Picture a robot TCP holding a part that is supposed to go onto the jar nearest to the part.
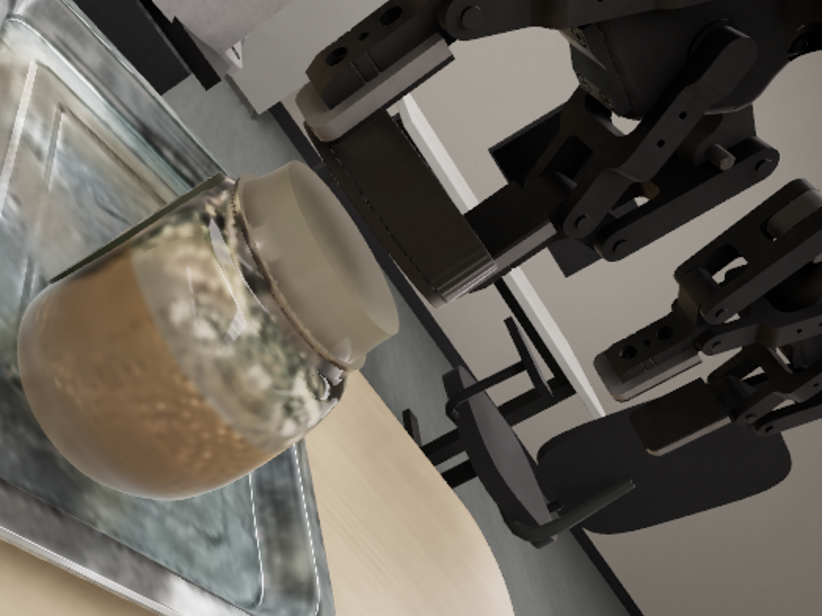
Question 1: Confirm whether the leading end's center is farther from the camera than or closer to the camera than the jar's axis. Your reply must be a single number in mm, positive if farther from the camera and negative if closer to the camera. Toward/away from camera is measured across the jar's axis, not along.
4.4
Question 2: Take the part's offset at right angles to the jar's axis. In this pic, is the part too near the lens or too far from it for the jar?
Too far
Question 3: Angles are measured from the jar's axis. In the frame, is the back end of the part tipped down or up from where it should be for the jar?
up
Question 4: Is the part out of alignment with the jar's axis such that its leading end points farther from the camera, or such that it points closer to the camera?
closer
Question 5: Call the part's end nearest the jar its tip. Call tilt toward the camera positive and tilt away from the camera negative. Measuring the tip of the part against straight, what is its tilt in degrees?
+5°
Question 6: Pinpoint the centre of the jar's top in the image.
(346, 245)
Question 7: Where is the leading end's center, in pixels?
(371, 215)
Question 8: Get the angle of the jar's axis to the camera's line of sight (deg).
78 degrees
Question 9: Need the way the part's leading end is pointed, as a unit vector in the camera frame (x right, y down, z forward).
[-0.80, 0.58, 0.13]
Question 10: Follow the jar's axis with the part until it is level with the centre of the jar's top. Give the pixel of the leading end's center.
(342, 232)
